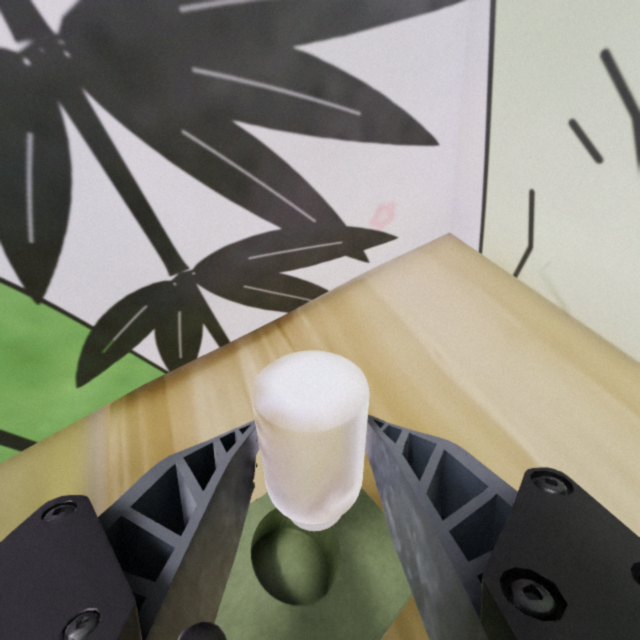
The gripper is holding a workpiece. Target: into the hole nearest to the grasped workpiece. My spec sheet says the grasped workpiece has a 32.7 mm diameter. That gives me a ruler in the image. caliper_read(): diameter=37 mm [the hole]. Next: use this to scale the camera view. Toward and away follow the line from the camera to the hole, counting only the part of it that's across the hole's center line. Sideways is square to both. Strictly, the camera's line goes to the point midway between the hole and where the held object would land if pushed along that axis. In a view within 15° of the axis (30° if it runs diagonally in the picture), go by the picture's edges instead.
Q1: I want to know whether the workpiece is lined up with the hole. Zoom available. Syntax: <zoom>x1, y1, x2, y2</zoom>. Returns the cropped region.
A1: <zoom>190, 290, 520, 620</zoom>
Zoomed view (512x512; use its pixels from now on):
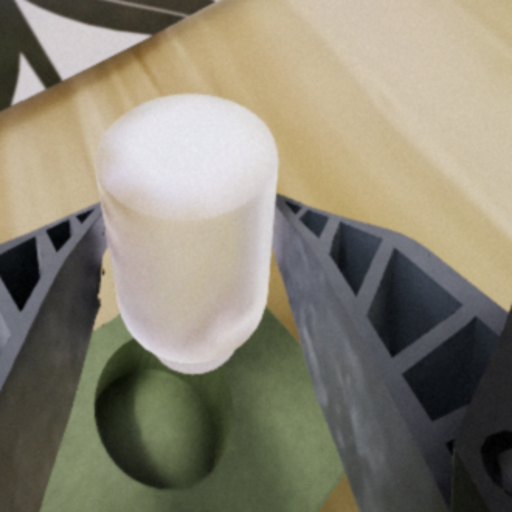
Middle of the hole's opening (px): (165, 401)
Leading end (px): (194, 324)
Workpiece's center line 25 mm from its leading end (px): (191, 256)
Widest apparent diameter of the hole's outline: 157 px
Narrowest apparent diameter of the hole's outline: 138 px
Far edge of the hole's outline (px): (190, 339)
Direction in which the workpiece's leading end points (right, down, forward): [0.02, 0.85, 0.52]
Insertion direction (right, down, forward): [-0.24, 0.84, 0.48]
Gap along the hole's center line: 32 mm
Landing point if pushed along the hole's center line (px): (165, 395)
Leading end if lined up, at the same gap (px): (194, 331)
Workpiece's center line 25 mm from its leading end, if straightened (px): (222, 255)

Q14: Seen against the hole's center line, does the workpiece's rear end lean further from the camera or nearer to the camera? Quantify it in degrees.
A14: Nearer, 7.1°

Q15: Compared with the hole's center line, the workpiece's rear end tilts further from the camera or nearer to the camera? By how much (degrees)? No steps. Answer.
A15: Nearer, 7.1°

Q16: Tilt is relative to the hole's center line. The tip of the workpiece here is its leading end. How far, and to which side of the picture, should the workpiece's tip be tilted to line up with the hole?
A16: 13.4° to the left

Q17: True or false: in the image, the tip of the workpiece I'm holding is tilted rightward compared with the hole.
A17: True
